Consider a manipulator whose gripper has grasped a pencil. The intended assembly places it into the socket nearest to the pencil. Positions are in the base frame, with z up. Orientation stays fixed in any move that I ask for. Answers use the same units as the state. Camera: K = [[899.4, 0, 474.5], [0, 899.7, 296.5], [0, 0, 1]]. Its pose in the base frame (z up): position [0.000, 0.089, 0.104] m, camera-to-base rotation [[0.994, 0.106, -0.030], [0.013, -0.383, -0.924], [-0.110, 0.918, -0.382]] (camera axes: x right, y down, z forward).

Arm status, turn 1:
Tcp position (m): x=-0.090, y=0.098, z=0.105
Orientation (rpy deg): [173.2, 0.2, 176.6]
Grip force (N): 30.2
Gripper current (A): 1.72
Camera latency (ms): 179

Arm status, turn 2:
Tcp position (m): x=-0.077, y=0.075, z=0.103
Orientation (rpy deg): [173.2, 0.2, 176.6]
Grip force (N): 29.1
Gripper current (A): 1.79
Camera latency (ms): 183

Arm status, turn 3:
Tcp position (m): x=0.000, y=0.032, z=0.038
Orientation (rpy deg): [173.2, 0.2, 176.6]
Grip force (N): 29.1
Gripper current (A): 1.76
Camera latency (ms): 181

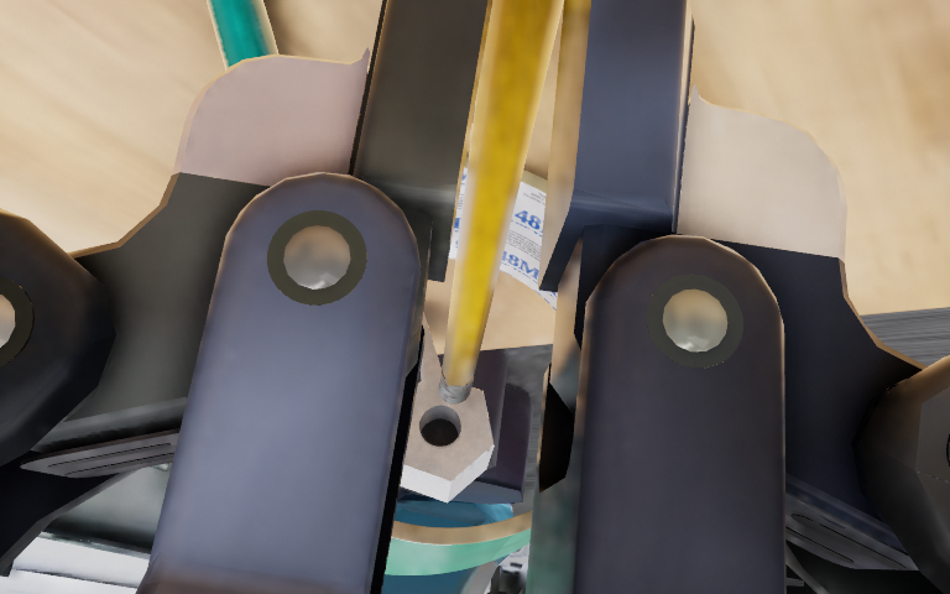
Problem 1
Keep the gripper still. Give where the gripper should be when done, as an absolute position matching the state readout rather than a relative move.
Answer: x=0.000, y=0.032, z=0.038
